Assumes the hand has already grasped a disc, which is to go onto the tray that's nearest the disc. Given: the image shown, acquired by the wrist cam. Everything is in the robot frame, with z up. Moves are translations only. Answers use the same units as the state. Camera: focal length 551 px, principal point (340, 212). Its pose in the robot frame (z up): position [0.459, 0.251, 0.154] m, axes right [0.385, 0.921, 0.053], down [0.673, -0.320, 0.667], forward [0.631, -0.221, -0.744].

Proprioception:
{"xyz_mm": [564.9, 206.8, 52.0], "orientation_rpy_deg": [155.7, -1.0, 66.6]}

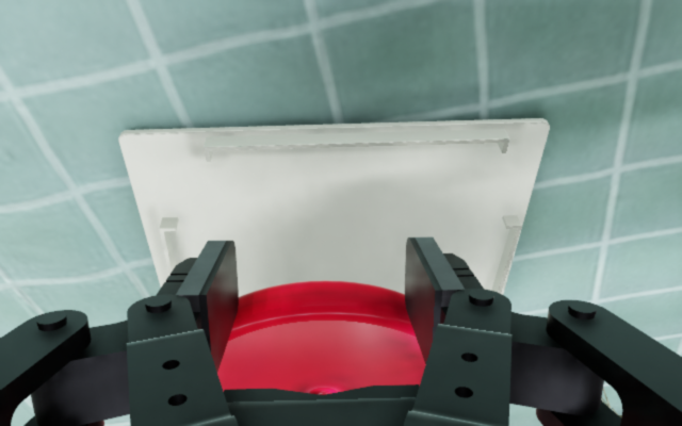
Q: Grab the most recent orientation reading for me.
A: [155.7, -1.0, 66.6]
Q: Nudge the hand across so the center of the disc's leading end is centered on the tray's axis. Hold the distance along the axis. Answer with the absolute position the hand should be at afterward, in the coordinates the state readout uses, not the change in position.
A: [548.3, 221.2, 52.0]
